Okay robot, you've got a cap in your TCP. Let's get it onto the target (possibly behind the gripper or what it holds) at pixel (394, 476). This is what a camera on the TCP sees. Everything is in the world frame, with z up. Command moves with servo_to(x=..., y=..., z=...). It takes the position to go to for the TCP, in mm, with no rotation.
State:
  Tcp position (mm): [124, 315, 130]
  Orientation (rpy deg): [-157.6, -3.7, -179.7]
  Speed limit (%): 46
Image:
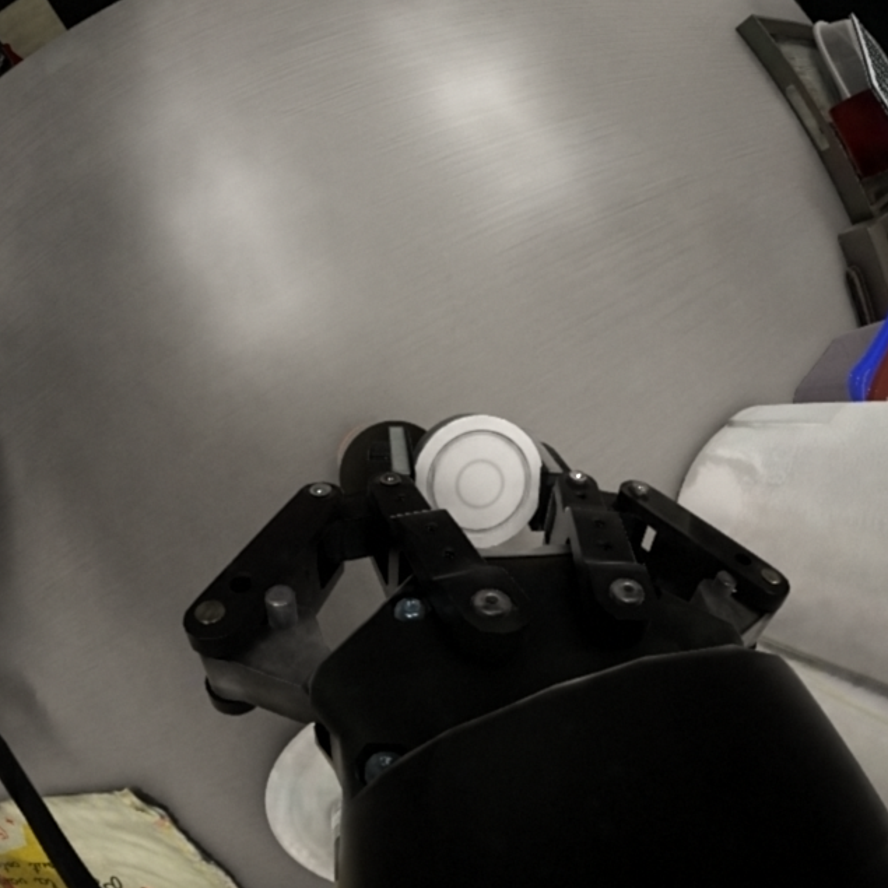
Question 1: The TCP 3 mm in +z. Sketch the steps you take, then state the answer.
Now at [124, 315, 130]
Move by [0, 0, 3]
x: 124 + 0 = 124
y: 315 + 0 = 315
z: 130 + 3 = 133
Answer: servo_to(x=124, y=315, z=133)
